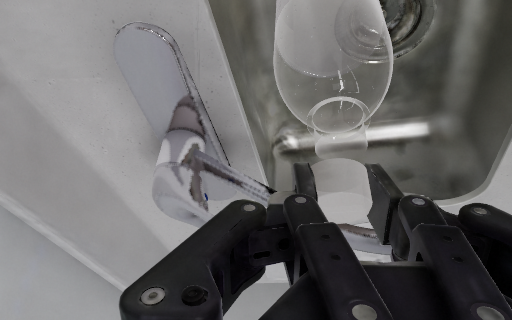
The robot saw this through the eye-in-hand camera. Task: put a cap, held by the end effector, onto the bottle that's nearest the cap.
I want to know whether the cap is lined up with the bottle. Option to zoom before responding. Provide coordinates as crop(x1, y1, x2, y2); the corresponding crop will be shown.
crop(260, 70, 430, 240)
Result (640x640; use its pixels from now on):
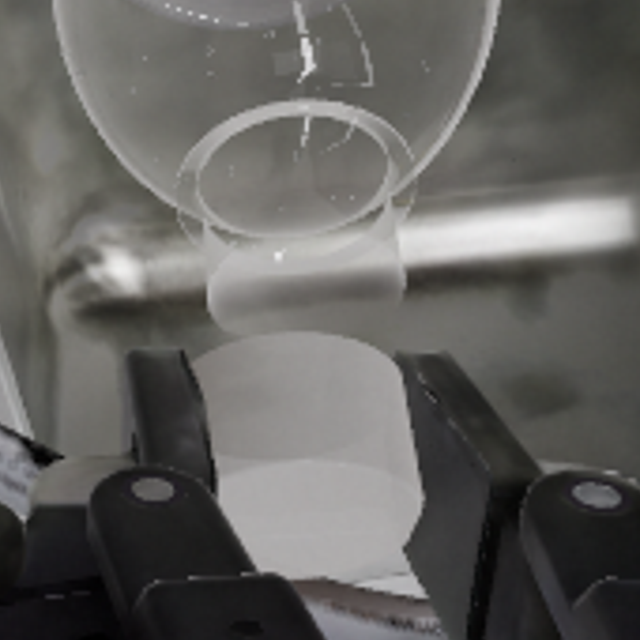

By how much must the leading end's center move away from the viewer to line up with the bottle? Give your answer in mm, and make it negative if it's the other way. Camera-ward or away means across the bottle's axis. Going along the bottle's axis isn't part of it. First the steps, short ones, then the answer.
Leading end at [282, 400], bottle at [294, 199]
Gap along the axis ≈ 34.5 mm
Pushed straight on, it lands at [263, 204]
Its miss has a component of 1.3 px away from the viewer
Scale that way ≈ 4.95 px/mm
Offset = 1.3 / 4.95 = 0.3 mm
Answer: -0.3

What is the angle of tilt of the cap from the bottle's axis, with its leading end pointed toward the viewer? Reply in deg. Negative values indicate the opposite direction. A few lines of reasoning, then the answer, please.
If it were straight, the cap would be seen about 54° from end-on
It's seen about 57° from end-on
Its back end leans 57 - 54 = 3° away from the viewer, so its leading end points toward the viewer
Answer: 3

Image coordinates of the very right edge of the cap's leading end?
[404, 388]

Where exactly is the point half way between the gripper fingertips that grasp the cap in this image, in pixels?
[278, 416]

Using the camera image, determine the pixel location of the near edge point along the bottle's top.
[286, 111]

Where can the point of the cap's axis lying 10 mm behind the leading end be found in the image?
[290, 470]

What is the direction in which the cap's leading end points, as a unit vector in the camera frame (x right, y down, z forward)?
[0.03, -0.81, 0.58]

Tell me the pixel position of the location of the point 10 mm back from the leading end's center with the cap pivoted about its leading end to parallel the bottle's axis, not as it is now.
[289, 467]

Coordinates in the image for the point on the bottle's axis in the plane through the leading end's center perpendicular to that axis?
[317, 396]
